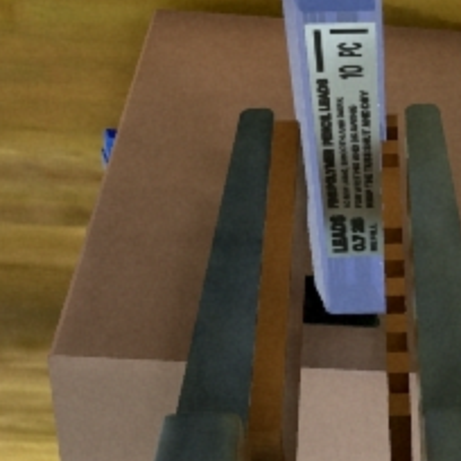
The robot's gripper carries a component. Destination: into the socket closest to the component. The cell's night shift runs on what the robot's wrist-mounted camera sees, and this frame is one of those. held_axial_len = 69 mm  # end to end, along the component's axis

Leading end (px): (352, 297)
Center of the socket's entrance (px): (329, 300)
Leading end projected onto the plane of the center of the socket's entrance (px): (350, 317)
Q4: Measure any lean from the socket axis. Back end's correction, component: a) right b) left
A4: a
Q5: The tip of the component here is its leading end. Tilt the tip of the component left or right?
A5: Left
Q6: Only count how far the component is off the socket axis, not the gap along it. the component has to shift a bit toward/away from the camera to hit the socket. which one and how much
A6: away, 2.5 mm
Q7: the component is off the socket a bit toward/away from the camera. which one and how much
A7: toward, 2.5 mm
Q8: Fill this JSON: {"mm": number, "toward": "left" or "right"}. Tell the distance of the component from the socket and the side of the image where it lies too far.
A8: {"mm": 3.2, "toward": "right"}
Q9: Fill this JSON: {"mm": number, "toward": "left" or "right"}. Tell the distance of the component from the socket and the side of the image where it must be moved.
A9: {"mm": 3.2, "toward": "left"}
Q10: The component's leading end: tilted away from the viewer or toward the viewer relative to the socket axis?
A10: Away
